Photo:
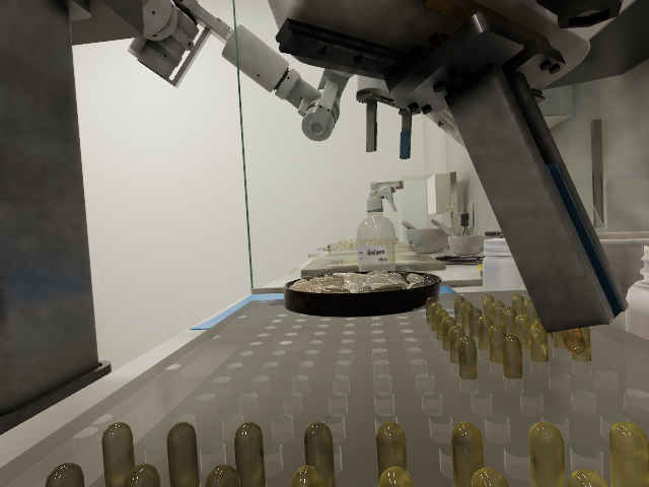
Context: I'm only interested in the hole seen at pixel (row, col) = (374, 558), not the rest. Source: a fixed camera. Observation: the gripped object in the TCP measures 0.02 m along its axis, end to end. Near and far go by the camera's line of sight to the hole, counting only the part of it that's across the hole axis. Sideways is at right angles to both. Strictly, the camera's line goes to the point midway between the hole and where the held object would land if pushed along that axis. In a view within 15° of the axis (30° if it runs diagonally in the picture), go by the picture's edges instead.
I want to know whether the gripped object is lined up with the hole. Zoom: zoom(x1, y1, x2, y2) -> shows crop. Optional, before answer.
zoom(520, 300, 630, 410)
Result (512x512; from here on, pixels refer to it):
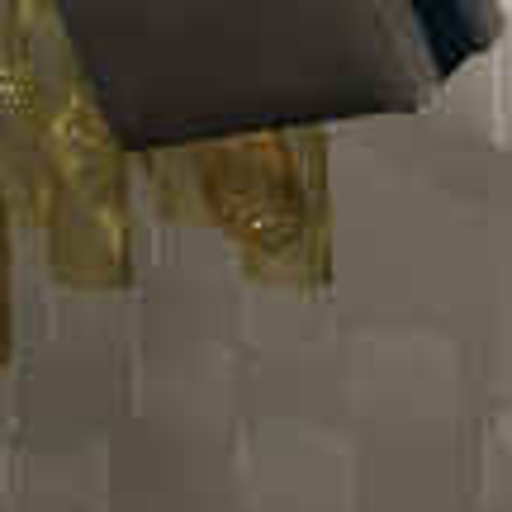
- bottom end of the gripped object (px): (271,250)
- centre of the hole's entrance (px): (180,348)
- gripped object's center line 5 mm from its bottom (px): (249,182)
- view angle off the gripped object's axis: 77°
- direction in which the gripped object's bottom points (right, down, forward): [0.23, 0.96, -0.14]
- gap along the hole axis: 0.0084 m
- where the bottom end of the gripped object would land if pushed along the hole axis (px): (274,364)

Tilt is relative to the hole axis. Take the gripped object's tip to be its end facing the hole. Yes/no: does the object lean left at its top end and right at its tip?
yes

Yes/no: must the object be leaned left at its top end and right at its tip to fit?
no

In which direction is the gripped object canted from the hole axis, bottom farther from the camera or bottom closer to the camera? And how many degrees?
4° closer
